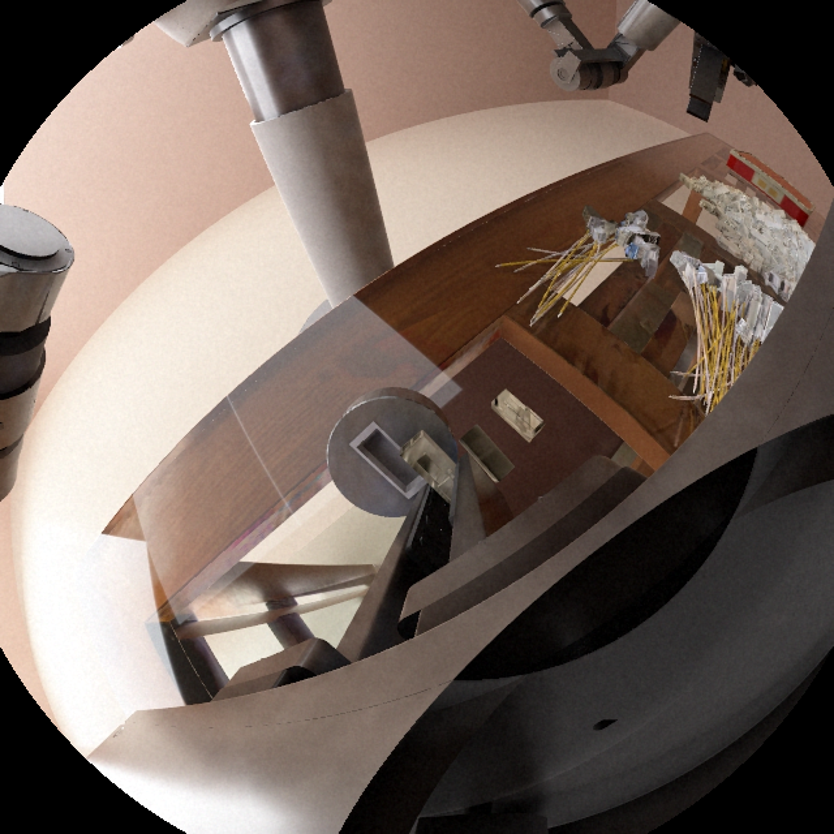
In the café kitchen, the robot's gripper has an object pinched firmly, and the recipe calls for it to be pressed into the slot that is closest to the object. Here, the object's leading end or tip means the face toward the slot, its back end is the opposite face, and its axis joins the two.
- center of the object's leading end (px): (436,464)
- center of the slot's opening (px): (391,462)
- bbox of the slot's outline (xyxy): [356, 428, 426, 493]
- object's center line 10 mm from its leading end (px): (438,476)
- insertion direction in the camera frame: [-0.01, -0.27, 0.96]
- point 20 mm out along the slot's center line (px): (388,484)
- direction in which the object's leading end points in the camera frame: [0.00, -0.28, 0.96]
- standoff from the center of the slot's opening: 10.8 mm
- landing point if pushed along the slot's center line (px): (434,453)
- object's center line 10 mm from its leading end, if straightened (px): (438,475)

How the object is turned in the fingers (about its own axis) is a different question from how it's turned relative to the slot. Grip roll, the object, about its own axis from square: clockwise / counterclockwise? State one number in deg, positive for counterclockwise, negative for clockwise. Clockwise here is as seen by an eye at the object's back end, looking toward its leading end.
1

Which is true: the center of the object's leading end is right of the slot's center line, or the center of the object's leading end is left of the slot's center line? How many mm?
right, 17.7 mm

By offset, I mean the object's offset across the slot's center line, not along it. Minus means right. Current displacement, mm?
-17.7 mm

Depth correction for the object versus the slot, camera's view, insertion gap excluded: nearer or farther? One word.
farther
